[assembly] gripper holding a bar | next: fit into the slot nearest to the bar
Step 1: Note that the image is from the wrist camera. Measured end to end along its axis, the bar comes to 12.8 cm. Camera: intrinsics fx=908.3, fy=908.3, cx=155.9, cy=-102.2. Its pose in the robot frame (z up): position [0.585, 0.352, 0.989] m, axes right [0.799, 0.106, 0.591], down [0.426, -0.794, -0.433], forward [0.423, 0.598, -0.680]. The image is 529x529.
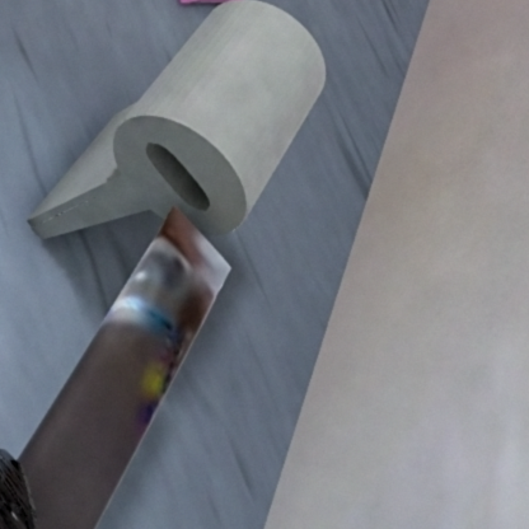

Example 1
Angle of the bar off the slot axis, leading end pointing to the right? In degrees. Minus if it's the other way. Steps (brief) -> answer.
Leading end at [202, 236]
50 mm back along its center line: [101, 414]
If it were straight, that would be at [93, 409]
The difference has a component of 8.6 px to the right
At about 4.89 px/mm, that's 8.6 / 4.89 = 1.8 mm
Its tail end leans asin(1.8 / 50) = 2° that way, so its leading end points to the left
=> -2

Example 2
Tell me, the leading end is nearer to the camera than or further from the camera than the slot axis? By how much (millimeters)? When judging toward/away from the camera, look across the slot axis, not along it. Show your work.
Leading end at [202, 236], slot at [177, 176]
Gap along the axis ≈ 3.2 mm
Pushed straight in, it lands at [208, 226]
Its miss has a component of 21.6 px further from the camera
Scale that way ≈ 2.3 px/mm
Offset = 21.6 / 2.3 = 9.4 mm
=> Further, 9.4 mm

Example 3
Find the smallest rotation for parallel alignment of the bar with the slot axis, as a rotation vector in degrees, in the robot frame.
[1, -1, -2]

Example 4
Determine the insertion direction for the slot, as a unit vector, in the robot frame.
[0.51, 0.86, 0.00]

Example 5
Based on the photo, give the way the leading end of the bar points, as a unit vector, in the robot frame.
[0.49, 0.87, -0.02]
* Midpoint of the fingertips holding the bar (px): [35, 518]
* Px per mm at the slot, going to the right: 4.0
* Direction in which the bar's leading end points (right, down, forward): [0.47, -0.48, 0.74]
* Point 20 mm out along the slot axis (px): [136, 235]
